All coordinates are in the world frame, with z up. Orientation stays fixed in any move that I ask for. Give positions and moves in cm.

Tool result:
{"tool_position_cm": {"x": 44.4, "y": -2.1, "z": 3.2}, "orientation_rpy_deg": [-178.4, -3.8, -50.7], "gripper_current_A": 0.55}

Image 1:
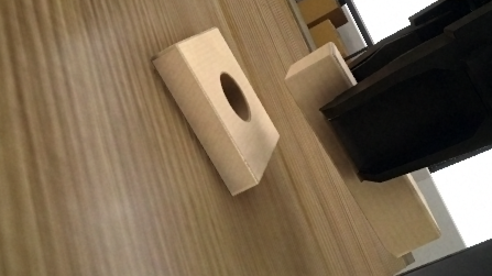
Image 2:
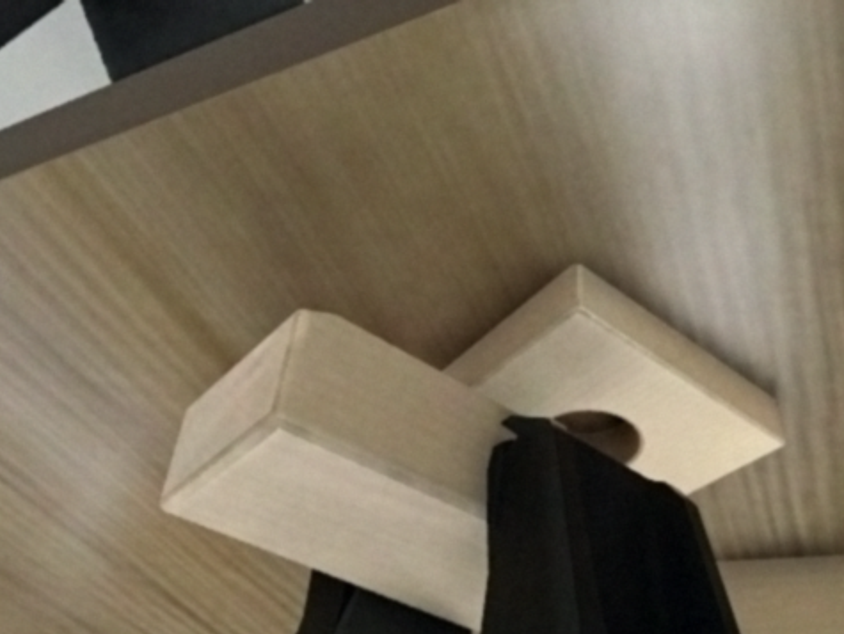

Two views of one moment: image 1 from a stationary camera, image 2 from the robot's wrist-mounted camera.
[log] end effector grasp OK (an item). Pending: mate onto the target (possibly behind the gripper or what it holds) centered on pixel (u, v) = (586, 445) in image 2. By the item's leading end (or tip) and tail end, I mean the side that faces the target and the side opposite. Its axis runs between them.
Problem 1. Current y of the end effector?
-2.1
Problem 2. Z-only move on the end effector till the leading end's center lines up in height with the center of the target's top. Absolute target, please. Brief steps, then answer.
Now at {"x": 44.4, "y": -2.1, "z": 3.2}
Move by {"x": 0.0, "y": 0.0, "z": -1.9}
x: 44.4 + 0.0 = 44.4
y: -2.1 + 0.0 = -2.1
z: 3.2 - 1.9 = 1.3
Final answer: {"x": 44.4, "y": -2.1, "z": 1.3}
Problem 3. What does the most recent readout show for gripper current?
0.55 A
